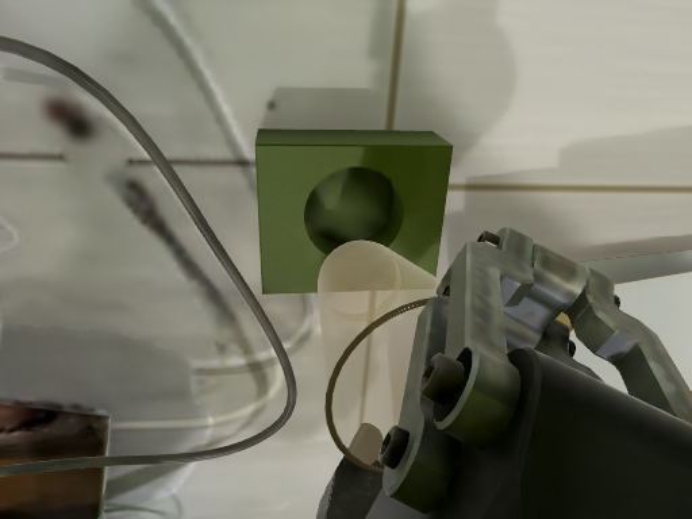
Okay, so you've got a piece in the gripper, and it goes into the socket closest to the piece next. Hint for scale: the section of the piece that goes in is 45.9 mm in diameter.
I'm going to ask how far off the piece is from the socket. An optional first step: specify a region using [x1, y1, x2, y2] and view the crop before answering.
[150, 90, 470, 410]
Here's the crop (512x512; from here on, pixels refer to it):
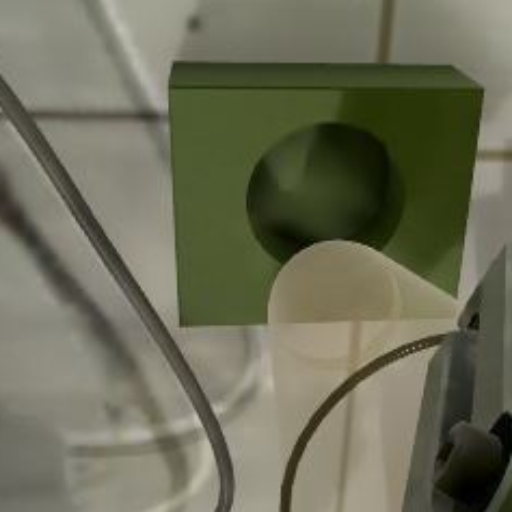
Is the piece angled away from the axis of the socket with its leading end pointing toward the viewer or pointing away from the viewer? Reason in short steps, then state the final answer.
If it were straight, the piece would be seen about 30° from end-on
It's seen about 27° from end-on
Its back end leans 30 - 27 = 3° toward the viewer, so its leading end points away from the viewer
Answer: Away
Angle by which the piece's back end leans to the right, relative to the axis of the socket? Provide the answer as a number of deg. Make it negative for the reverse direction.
7
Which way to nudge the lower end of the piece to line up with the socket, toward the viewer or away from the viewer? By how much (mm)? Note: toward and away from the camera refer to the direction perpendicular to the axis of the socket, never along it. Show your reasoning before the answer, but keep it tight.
Leading end at (332, 301), socket at (326, 201)
Gap along the axis ≈ 5.3 mm
Pushed straight in, it lands at (330, 293)
Its miss has a component of 87.3 px away from the viewer
Scale that way ≈ 3.0 px/mm
Offset = 87.3 / 3.0 = 29.1 mm
Answer: Toward, 29.1 mm
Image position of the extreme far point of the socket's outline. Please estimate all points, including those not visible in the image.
(349, 269)
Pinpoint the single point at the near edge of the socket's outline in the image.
(301, 126)
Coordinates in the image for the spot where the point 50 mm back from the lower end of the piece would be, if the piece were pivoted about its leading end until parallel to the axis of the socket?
(362, 397)
